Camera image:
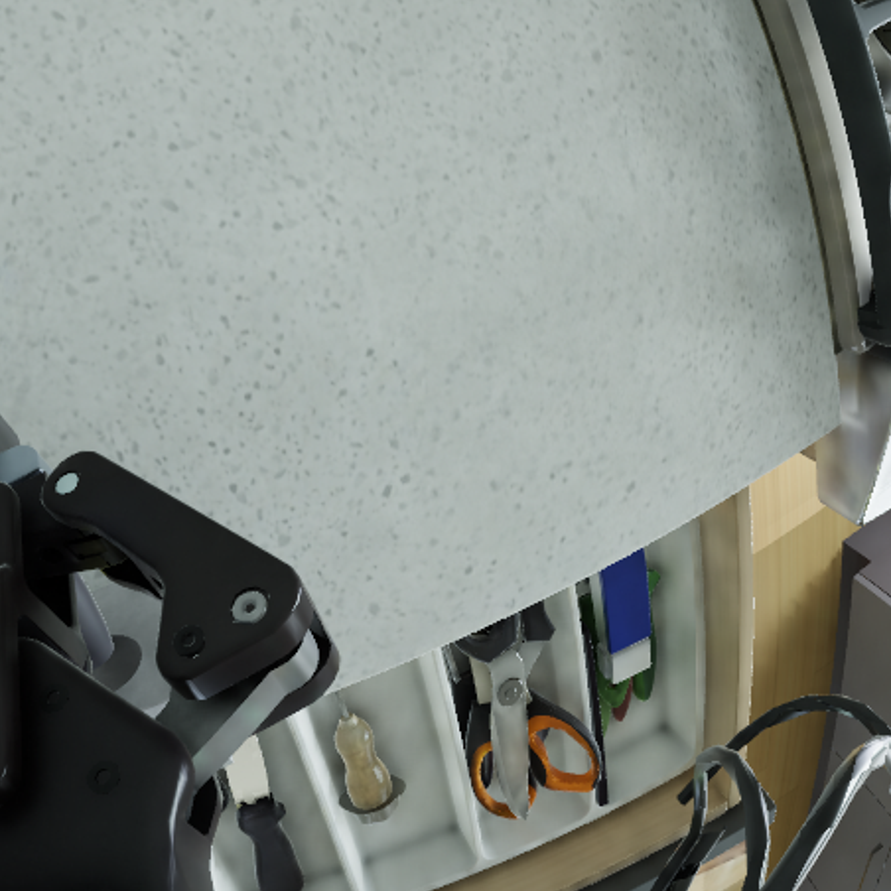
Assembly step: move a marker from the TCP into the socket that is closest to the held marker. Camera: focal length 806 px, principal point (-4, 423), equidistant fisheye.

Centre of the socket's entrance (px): (101, 666)
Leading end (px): (94, 656)
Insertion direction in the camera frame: [0.49, 0.77, 0.42]
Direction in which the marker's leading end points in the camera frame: [0.54, 0.78, 0.31]
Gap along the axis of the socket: 9 mm
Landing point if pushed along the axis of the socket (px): (106, 674)

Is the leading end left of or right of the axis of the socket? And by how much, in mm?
0 mm

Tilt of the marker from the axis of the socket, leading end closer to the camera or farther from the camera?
Closer

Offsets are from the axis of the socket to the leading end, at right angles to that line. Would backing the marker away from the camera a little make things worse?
No

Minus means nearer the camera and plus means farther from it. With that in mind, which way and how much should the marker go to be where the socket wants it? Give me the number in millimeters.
+4 mm

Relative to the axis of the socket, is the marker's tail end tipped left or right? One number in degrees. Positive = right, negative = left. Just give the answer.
-2
